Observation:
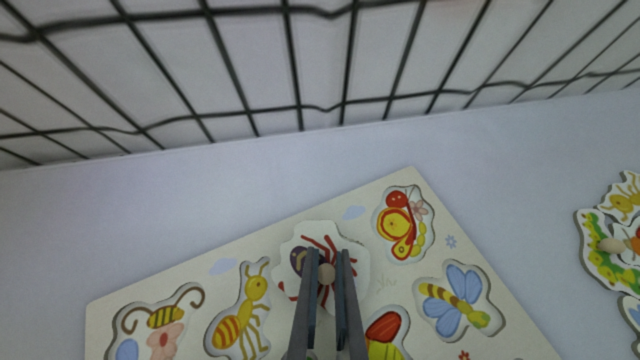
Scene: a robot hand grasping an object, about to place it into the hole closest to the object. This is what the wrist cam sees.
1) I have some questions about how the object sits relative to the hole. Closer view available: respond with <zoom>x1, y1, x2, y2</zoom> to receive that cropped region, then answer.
<zoom>220, 140, 440, 360</zoom>
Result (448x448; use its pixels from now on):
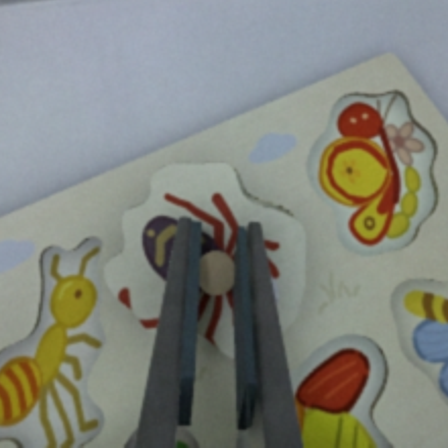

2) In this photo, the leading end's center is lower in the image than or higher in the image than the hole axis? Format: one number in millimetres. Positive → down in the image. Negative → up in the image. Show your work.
Leading end at [207, 258], hole at [219, 243]
Gap along the axis ≈ 31.4 mm
Pushed straight in, it lands at [208, 262]
Its miss has a component of 19.7 px down in the image
Scale that way ≈ 2.68 px/mm
Offset = 19.7 / 2.68 = 7.4 mm
Answer: 7.4

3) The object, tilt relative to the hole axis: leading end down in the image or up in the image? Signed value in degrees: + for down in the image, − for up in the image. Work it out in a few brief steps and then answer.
Leading end at [207, 258]
10 mm back along its center line: [207, 268]
If it were straight, that would be at [206, 256]
The difference has a component of 12.3 px down in the image
At about 3.52 px/mm, that's 12.3 / 3.52 = 3.5 mm
Its top leans asin(3.5 / 10) = 20° that way, so its leading end points up in the image
Answer: -20

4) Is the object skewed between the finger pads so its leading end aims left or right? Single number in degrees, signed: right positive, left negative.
0
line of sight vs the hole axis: 5 degrees
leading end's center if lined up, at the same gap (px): [220, 234]
